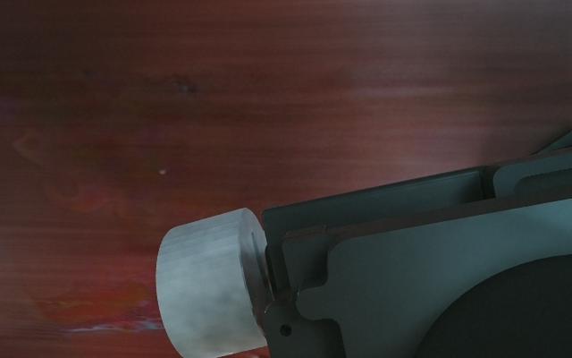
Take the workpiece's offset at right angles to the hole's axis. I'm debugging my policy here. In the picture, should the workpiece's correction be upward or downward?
Upward

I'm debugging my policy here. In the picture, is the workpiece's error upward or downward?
Downward

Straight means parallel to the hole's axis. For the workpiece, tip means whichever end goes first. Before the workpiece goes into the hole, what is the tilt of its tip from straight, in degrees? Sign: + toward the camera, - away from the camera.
+9°

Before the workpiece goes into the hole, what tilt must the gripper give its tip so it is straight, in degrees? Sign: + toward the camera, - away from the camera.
-9°
